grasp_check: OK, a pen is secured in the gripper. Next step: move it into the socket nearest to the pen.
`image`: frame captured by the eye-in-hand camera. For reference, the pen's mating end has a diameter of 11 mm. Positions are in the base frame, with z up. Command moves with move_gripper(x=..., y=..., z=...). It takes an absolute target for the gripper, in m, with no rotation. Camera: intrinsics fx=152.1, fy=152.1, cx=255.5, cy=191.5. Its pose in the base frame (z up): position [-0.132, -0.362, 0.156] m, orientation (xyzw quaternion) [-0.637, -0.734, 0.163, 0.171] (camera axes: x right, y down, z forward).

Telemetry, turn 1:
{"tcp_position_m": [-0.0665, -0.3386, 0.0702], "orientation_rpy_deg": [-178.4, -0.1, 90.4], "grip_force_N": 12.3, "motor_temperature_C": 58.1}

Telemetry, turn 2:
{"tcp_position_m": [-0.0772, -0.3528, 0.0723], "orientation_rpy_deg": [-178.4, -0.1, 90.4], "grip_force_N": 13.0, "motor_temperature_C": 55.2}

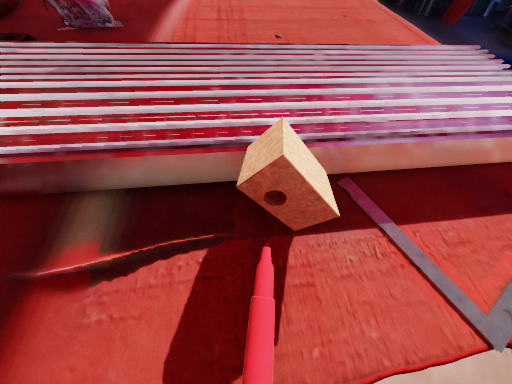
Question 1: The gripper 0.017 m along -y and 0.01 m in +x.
move_gripper(x=-0.0672, y=-0.3698, z=0.0723)
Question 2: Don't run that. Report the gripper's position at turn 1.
[-0.0665, -0.3386, 0.0702]
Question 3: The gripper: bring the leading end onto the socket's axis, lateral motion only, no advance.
move_gripper(x=-0.0793, y=-0.3503, z=0.0796)
